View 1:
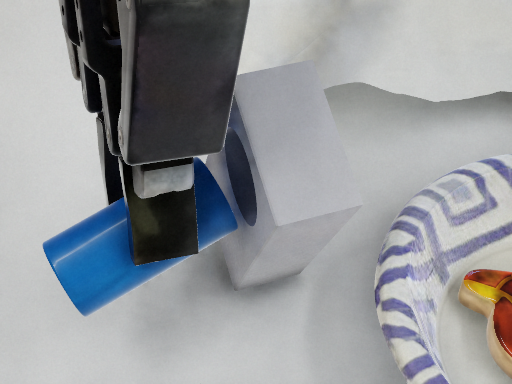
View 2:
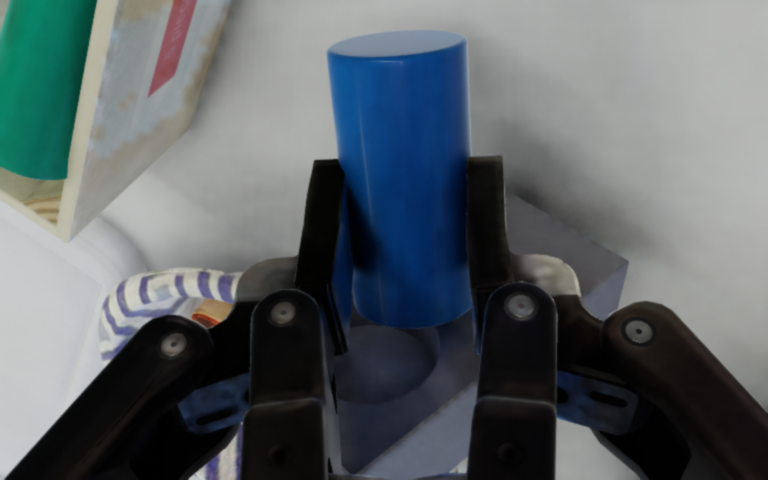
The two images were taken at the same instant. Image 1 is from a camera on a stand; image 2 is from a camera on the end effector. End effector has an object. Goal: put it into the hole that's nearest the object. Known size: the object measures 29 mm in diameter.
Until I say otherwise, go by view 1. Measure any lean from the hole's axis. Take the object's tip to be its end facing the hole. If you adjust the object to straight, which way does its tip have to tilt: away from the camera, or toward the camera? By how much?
Away from the camera, 4 degrees
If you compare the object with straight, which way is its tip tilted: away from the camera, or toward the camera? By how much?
Toward the camera, 4 degrees
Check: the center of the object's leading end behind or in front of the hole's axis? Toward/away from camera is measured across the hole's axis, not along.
Behind
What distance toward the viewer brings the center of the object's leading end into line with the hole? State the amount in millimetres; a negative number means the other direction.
+14.1
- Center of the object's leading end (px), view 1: [217, 192]
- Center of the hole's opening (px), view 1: [240, 177]
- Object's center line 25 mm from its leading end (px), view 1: [154, 228]
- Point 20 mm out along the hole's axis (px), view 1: [182, 190]
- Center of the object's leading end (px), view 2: [415, 298]
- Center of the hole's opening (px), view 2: [367, 344]
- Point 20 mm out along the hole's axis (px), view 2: [364, 282]
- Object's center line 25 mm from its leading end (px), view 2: [407, 200]
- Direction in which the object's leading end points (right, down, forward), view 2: [0.08, 0.91, 0.41]
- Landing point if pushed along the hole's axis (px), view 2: [414, 315]
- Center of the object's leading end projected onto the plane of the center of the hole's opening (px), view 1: [233, 188]
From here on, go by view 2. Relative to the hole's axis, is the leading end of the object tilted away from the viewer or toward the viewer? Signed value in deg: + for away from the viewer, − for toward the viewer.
-16
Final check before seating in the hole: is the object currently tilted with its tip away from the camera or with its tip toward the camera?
It is tilted with its tip 16° toward the camera.
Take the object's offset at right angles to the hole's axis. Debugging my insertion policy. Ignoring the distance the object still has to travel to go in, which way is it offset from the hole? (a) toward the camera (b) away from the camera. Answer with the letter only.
b
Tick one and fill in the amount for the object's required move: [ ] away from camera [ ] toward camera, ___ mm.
Toward camera, 8.9 mm
